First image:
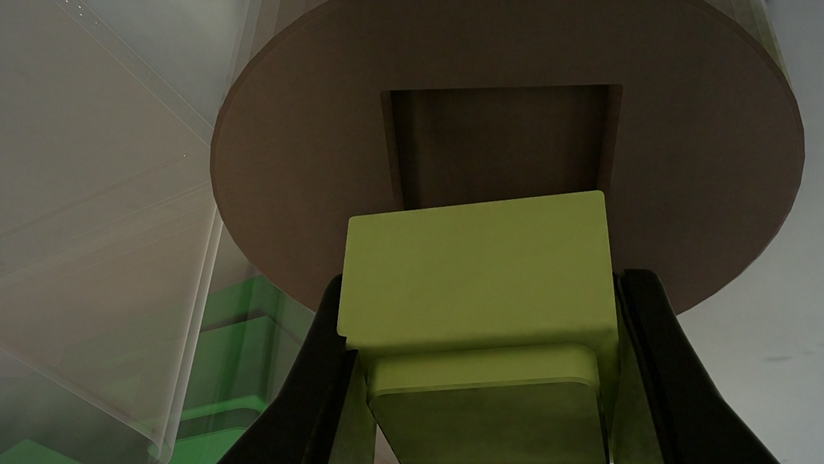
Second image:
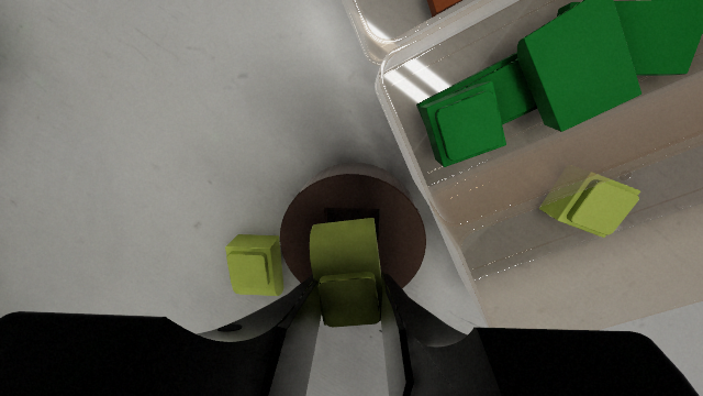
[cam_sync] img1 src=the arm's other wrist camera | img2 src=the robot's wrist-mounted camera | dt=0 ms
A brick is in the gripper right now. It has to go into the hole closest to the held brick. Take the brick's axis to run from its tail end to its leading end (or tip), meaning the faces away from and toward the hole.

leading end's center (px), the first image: x=501, y=308
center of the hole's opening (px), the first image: x=500, y=205
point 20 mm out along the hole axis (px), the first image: x=503, y=313
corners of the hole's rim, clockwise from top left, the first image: x=379, y=90, x=623, y=83, x=594, y=296, x=406, y=298
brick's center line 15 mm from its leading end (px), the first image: x=502, y=403
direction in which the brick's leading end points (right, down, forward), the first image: [0.05, -0.79, 0.61]
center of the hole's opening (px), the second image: x=351, y=245
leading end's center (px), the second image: x=350, y=261
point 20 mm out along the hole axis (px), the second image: x=349, y=263
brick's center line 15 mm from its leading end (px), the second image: x=348, y=277
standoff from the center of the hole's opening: 19 mm
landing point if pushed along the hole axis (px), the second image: x=352, y=244
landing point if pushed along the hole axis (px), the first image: x=498, y=208
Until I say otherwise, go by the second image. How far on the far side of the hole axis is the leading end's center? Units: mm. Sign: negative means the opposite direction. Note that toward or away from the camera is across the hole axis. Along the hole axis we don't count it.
-1
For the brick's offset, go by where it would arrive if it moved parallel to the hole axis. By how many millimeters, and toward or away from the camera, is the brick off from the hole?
1 mm toward the camera.
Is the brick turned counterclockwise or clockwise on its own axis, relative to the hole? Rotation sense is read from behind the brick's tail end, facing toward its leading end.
counterclockwise
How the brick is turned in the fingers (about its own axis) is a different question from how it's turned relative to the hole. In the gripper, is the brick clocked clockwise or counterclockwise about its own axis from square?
counterclockwise
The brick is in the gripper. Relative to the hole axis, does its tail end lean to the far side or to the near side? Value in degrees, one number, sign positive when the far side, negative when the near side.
-1.4
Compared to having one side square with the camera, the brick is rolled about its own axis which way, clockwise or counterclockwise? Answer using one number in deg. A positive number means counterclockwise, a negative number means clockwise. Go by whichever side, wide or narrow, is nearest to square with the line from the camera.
13.9
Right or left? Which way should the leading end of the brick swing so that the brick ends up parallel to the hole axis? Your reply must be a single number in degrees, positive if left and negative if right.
-0.6
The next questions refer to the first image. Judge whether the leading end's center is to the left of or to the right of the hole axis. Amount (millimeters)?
0 mm
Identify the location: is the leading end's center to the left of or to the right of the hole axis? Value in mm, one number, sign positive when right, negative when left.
0
